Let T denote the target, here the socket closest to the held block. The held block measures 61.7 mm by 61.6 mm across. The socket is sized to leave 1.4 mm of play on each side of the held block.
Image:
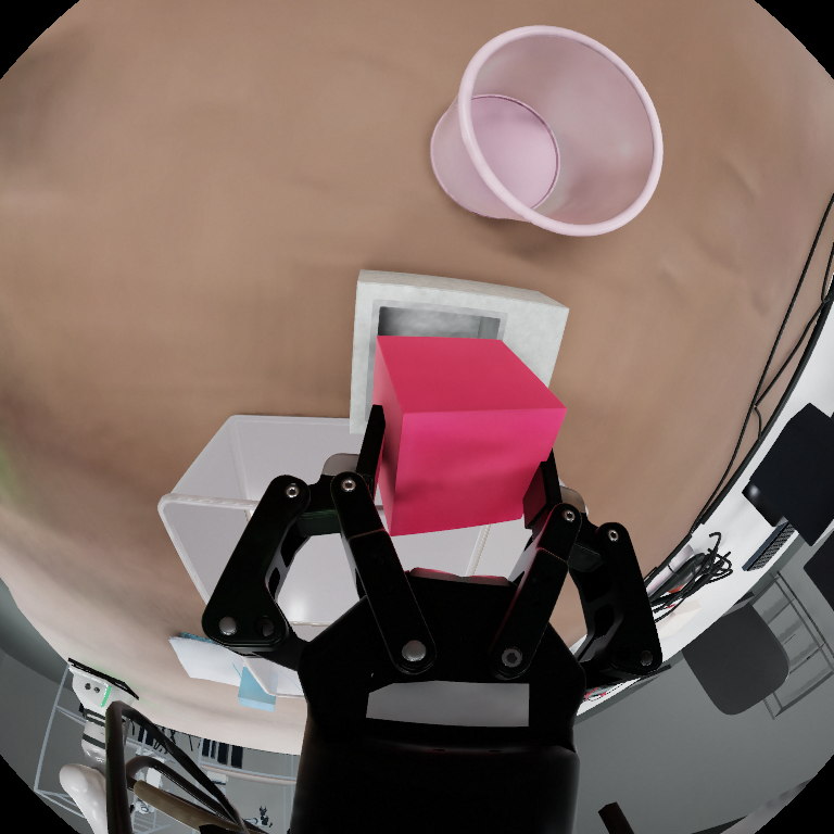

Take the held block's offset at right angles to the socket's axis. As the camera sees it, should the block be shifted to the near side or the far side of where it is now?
the near side

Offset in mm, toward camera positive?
-3 mm

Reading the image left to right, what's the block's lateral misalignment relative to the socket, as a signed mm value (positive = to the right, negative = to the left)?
-5 mm

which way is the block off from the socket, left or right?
left

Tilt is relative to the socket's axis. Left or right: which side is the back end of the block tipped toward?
Right

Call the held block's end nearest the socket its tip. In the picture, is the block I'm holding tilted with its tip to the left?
Yes

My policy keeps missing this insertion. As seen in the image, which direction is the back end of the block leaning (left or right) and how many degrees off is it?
Right, 5 degrees

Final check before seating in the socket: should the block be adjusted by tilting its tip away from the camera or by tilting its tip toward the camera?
It should be adjusted by tilting its tip 7° away from the camera.

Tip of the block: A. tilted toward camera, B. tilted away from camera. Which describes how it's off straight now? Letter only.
A

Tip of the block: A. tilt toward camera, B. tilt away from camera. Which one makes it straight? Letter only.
B
